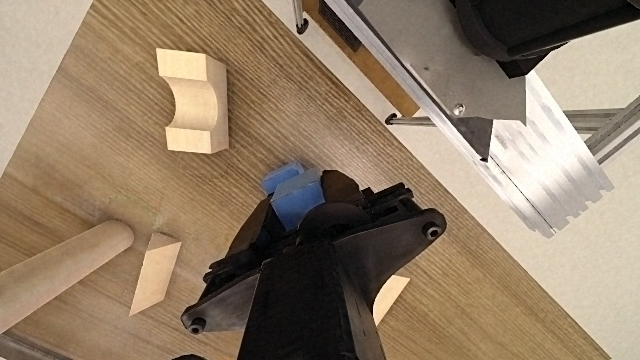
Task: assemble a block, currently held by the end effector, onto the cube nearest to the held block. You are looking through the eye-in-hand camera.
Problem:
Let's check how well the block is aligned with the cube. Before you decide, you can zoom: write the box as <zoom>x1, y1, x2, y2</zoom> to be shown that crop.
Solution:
<zoom>210, 100, 370, 260</zoom>
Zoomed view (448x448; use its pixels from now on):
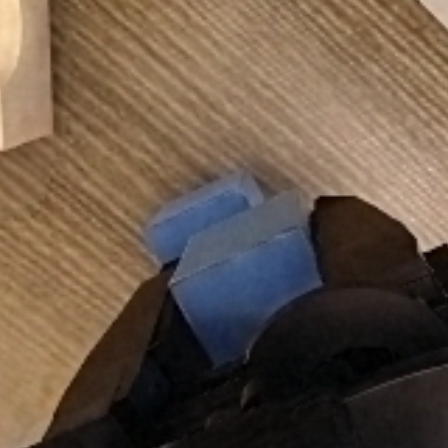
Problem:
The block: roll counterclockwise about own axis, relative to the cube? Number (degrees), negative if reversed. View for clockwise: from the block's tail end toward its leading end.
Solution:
0
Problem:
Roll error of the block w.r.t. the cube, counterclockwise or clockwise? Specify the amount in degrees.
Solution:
0 deg
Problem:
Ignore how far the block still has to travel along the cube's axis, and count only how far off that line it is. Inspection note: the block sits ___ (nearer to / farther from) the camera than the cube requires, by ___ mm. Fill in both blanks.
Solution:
Nearer to, 5 mm
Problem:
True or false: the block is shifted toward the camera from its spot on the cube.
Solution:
True
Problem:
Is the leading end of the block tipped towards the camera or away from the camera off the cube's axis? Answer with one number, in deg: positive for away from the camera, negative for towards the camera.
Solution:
-1
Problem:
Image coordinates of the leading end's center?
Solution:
(269, 262)
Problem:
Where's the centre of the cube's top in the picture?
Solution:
(217, 258)
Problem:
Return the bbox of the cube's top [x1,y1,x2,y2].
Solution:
[138, 183, 293, 328]
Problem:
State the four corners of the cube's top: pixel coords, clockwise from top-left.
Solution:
(138, 232), (241, 183), (293, 284), (195, 328)
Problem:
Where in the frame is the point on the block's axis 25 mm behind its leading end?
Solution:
(266, 307)
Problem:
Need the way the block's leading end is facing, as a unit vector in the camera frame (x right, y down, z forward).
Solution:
[-0.04, -0.31, 0.95]
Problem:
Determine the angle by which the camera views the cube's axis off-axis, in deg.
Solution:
21 deg
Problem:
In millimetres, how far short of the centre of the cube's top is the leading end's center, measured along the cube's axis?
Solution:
9 mm
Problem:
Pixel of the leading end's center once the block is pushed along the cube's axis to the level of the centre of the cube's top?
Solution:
(270, 250)
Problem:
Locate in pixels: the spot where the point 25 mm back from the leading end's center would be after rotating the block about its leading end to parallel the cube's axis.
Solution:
(265, 304)
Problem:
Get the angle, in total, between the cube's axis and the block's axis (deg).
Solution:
2 deg
